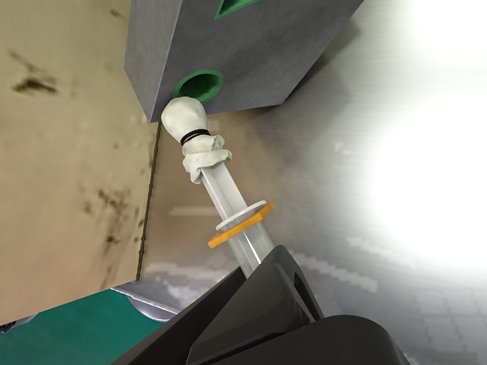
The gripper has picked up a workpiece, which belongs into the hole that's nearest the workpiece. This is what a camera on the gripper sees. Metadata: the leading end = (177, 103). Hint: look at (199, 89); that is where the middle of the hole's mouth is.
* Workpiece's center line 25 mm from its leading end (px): (201, 148)
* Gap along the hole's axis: 2 mm
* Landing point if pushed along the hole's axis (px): (176, 100)
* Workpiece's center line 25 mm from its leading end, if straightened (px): (199, 148)
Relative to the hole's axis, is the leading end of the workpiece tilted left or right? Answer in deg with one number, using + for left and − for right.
1
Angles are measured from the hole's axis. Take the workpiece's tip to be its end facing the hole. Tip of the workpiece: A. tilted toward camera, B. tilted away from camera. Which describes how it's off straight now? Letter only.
A
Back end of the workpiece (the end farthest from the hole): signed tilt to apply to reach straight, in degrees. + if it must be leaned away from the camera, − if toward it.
-3°
